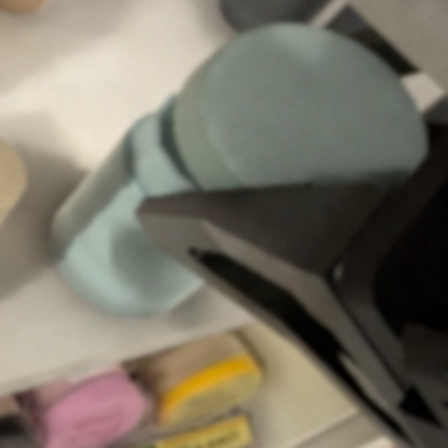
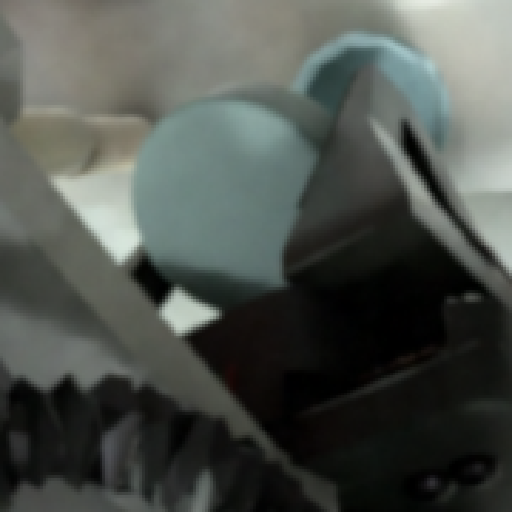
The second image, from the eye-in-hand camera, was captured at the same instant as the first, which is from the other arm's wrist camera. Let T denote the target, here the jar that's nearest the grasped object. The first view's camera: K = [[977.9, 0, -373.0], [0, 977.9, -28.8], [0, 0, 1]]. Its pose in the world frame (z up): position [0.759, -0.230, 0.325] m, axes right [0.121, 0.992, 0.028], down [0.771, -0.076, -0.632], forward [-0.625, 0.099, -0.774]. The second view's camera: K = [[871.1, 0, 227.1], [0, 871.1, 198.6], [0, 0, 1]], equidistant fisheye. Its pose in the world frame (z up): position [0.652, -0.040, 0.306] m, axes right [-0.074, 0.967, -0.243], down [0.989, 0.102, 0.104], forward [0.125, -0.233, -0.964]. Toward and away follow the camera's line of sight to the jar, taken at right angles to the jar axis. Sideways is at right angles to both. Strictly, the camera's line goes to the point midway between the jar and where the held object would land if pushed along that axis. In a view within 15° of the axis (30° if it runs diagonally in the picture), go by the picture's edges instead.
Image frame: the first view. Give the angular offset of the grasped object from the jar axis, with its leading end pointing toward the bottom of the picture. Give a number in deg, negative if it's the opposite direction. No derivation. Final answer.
-6
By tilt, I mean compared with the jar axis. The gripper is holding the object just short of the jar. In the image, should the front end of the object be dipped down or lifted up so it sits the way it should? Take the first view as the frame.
down
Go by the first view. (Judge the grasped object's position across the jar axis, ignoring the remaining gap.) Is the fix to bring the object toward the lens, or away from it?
Away from the lens, 20.8 mm.
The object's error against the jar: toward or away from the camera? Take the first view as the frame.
Toward
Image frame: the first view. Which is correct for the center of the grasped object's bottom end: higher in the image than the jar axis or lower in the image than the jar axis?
lower
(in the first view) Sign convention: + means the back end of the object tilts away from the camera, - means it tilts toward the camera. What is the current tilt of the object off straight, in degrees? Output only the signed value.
-14
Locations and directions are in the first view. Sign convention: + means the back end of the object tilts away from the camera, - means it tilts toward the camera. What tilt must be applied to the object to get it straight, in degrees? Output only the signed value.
+14
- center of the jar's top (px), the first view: (225, 148)
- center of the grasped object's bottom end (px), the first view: (275, 138)
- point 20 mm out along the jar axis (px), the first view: (267, 106)
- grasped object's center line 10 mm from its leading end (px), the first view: (298, 125)
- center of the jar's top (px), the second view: (363, 113)
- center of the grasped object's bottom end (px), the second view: (263, 187)
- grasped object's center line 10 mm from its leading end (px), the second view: (243, 202)
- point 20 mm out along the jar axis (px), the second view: (355, 114)
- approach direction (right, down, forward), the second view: [0.24, -0.10, 0.96]
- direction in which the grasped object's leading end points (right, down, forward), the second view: [0.41, -0.30, 0.86]
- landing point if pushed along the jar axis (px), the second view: (293, 173)
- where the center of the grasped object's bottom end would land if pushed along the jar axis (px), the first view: (199, 208)
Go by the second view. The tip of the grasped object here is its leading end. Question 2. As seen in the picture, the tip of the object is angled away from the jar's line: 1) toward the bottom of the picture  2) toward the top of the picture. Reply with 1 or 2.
2
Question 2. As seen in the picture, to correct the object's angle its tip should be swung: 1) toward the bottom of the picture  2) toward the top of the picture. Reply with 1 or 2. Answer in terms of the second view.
1
